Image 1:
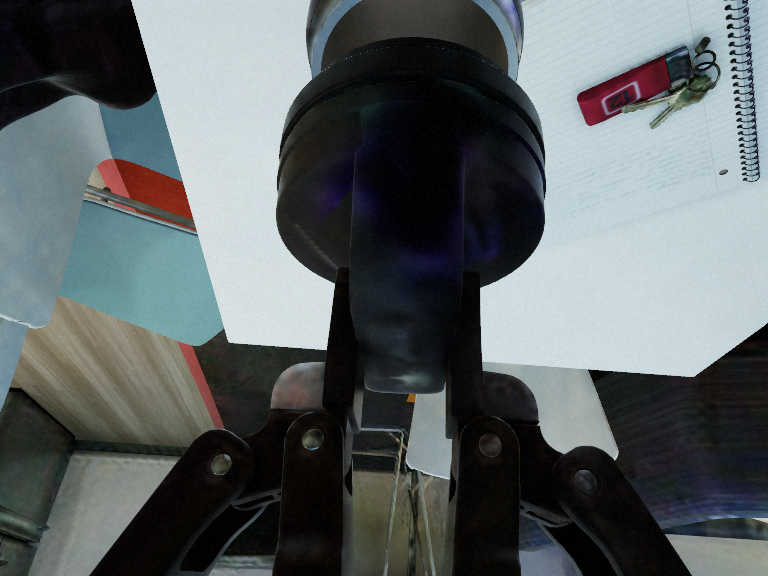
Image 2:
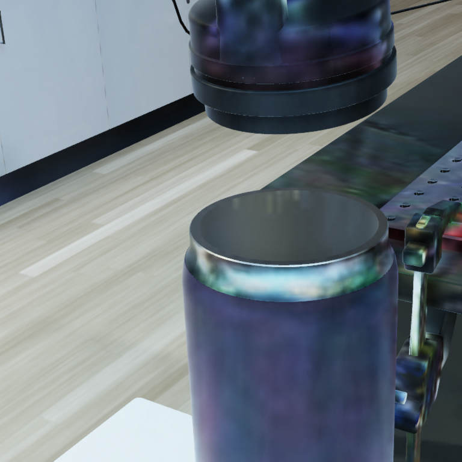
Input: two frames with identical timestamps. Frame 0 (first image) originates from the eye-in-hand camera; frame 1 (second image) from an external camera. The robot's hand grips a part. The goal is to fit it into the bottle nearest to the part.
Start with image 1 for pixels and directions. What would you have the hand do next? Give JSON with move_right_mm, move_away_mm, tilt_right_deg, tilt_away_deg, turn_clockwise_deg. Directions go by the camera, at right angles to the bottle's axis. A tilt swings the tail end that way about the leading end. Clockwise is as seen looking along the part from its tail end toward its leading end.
{"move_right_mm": 0.8, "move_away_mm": 12.1, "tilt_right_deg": 1, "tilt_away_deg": -6, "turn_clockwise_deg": 0}
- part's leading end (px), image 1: [411, 136]
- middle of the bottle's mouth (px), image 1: [413, 79]
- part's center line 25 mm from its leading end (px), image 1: [409, 200]
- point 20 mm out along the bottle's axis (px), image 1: [414, 113]
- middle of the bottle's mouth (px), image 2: [288, 222]
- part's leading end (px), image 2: [295, 98]
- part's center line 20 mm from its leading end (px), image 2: [291, 48]
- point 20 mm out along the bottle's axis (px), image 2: [287, 174]
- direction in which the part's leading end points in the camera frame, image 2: [0.11, 0.88, 0.47]
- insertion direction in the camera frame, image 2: [0.05, 0.92, 0.40]
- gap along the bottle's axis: 46.6 mm
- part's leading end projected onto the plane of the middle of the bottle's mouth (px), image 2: [297, 211]
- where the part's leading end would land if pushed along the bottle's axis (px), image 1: [411, 49]
